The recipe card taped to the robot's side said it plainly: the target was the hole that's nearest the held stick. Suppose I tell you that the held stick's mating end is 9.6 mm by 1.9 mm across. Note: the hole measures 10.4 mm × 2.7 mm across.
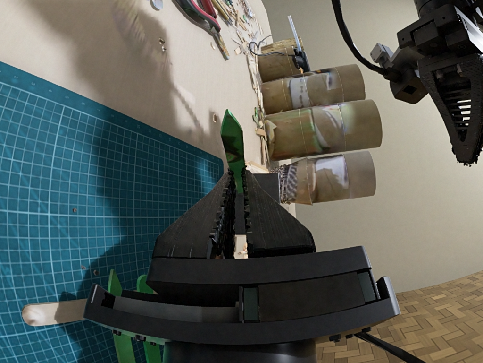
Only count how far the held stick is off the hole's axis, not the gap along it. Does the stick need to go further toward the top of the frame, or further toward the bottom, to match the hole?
Further toward the bottom
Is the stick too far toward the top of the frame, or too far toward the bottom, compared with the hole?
Too far toward the top
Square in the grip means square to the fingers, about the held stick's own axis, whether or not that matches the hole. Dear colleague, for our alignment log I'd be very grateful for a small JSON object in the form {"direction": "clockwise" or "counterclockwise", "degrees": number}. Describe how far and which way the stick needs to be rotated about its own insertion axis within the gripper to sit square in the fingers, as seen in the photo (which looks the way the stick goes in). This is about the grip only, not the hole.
{"direction": "clockwise", "degrees": 9}
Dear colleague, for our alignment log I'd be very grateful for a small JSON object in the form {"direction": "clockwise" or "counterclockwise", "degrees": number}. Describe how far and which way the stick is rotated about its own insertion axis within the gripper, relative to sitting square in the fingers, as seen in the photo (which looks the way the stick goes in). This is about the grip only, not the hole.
{"direction": "counterclockwise", "degrees": 9}
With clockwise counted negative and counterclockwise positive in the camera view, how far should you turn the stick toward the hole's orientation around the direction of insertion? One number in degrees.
-11°
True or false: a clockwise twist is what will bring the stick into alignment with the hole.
True
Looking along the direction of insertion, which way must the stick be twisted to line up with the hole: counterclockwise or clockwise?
clockwise
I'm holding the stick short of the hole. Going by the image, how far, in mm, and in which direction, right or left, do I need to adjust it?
3 mm, left
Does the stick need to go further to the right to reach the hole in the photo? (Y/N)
N
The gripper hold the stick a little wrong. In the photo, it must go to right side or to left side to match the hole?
Left side
